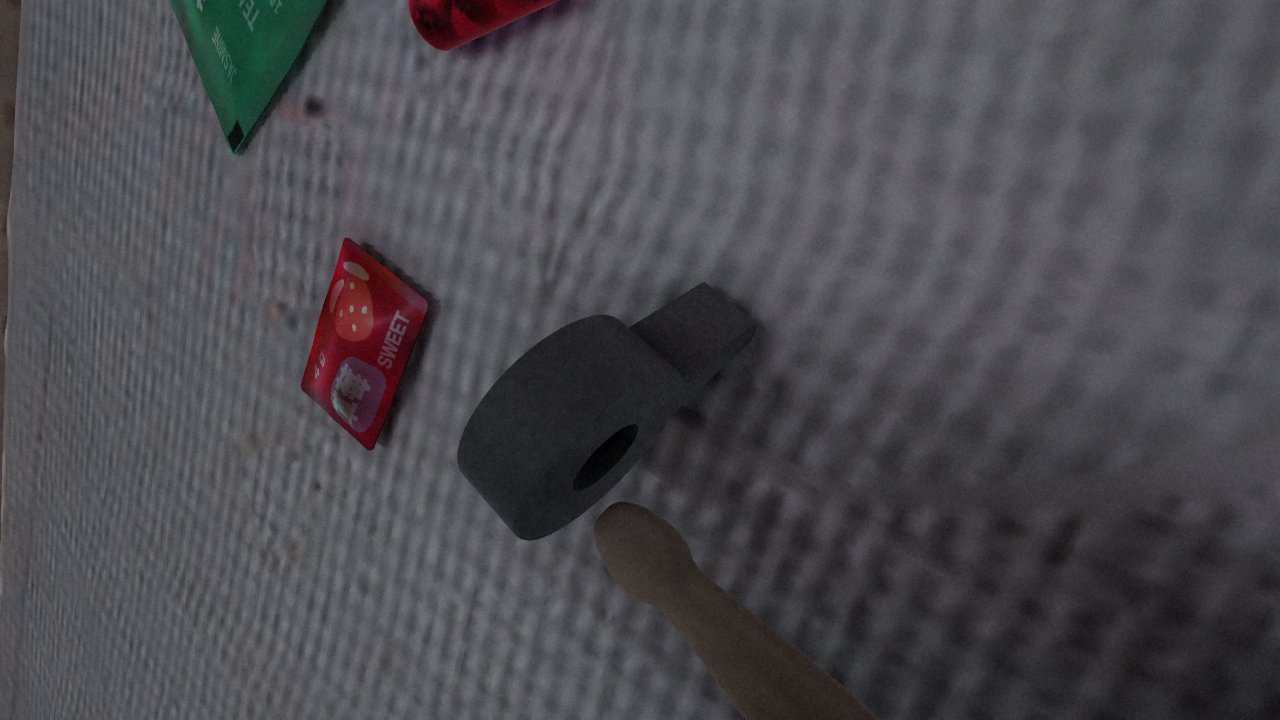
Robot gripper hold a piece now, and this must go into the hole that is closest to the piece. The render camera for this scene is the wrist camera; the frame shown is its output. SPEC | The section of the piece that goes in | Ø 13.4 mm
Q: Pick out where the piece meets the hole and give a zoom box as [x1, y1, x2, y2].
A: [460, 340, 840, 720]
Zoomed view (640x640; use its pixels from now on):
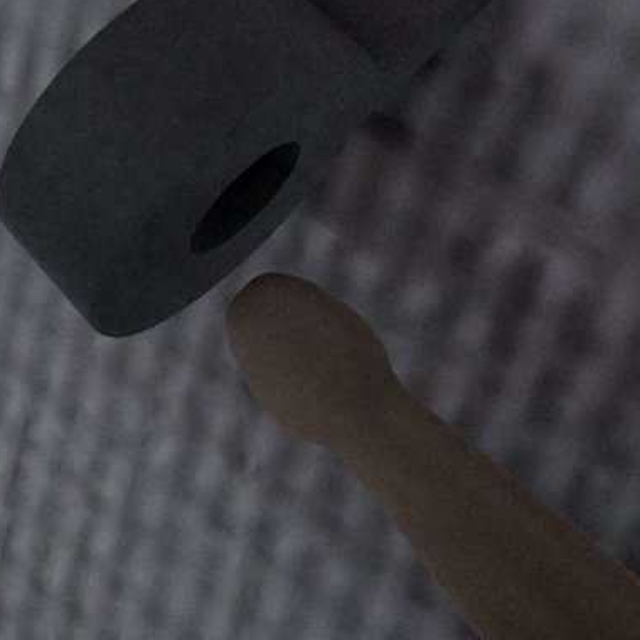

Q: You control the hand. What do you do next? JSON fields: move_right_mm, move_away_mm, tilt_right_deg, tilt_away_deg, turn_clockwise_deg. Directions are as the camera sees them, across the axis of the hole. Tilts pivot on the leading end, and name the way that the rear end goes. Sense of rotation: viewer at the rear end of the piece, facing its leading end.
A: {"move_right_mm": 6.9, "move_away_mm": -6.0, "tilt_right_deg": -1, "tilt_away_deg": -4, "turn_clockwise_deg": 0}
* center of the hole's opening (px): [246, 198]
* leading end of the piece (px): [241, 289]
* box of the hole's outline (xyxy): [190, 142, 300, 254]
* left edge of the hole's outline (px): [192, 253]
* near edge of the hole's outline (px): [233, 180]
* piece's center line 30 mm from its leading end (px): [458, 509]
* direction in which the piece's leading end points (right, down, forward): [-0.72, -0.64, 0.28]
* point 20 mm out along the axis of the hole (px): [389, 340]
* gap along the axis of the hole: 5 mm
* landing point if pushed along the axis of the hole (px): [210, 256]
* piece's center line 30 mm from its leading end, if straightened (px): [457, 514]
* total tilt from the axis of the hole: 4°
